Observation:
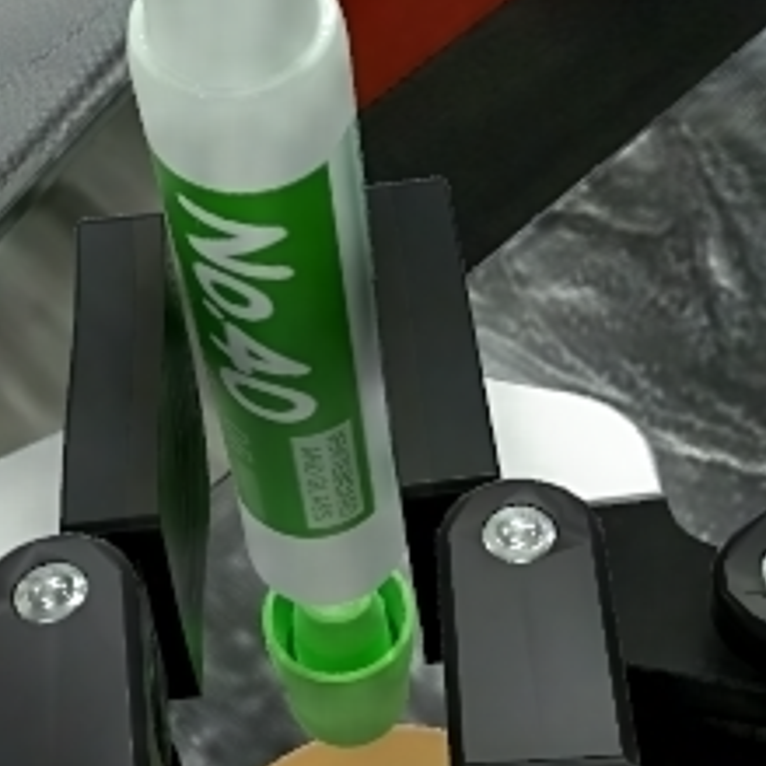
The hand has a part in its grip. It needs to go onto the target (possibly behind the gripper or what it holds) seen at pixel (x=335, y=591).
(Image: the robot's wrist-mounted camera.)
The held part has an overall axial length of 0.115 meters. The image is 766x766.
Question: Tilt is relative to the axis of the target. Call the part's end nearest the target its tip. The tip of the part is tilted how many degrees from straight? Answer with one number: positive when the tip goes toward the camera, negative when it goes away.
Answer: -5°
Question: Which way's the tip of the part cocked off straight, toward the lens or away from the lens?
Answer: Away
